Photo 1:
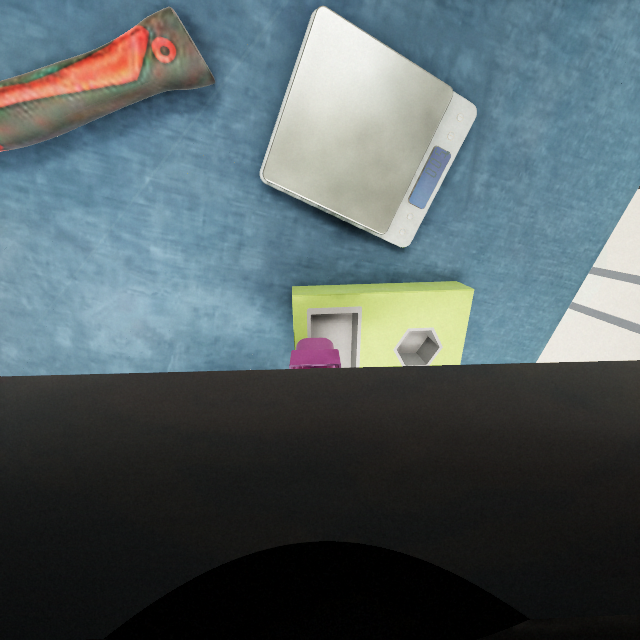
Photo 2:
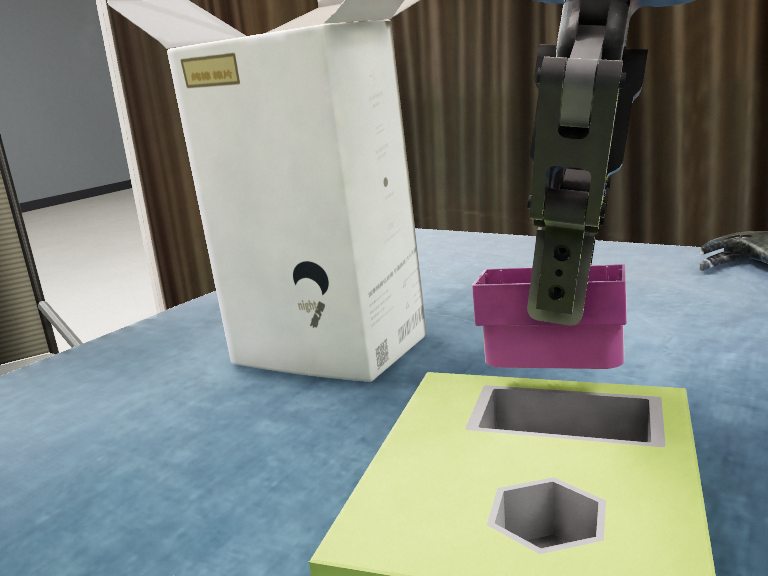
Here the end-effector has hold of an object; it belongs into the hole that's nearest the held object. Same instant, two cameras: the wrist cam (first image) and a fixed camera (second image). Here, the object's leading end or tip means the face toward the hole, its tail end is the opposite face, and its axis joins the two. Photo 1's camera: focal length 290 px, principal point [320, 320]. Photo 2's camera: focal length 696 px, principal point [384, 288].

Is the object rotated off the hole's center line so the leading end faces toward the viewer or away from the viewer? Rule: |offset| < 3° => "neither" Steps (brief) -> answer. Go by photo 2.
If it were straight, the object would be seen about 66° from end-on
It's seen about 70° from end-on
Its tail end leans 70 - 66 = 4° away from the viewer, so its leading end points toward the viewer
Answer: Toward
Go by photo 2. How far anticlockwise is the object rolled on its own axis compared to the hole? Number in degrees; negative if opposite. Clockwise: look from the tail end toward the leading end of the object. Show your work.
Across its leading end, its midline runs from [487, 356] to [624, 358]
Matched to the hole, that would run from [487, 356] to [624, 358]
So it's rolled about 0°
Answer: 0
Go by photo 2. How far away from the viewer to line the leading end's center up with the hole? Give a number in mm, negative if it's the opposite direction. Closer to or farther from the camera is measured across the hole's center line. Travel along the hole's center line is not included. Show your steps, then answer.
Photo 2: leading end at [553, 357], hole at [565, 413]
Photo 1: leading end at [315, 372], hole at [334, 352]
Let g be the gap along the axis, d the offset away from photo 2's camera, and s the offset to the right in photo 2
s ≈ -4.5 mm
In photo 2 it looks 24.1 mm out along the axis: 0.88 g + 0.47 d = 24.1
In photo 1 it looks -17.8 mm across the axis (right is positive): -0.99 d + 0.17 s = -17.8
Solving: g = 18.2 mm, d = 17.2 mm
Answer: -17.2
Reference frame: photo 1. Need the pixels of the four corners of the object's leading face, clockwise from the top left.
[295, 337], [334, 337], [333, 402], [298, 403]
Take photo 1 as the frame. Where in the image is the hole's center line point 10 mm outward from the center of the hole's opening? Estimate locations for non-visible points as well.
[335, 358]
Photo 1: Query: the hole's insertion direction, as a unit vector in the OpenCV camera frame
[-0.09, -0.36, 0.93]
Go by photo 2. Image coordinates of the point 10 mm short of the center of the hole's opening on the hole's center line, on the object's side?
[564, 391]
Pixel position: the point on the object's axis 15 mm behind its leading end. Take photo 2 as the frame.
[552, 325]
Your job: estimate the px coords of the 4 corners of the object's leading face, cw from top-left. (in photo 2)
[493, 346], [624, 347], [624, 369], [482, 367]
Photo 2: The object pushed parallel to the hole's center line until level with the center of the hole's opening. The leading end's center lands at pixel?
[554, 394]
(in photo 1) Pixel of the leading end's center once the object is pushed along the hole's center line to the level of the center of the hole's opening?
[313, 360]
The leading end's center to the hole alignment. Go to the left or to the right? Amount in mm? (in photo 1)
Right, 17.6 mm
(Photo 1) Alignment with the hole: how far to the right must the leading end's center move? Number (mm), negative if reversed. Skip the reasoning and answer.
17.6
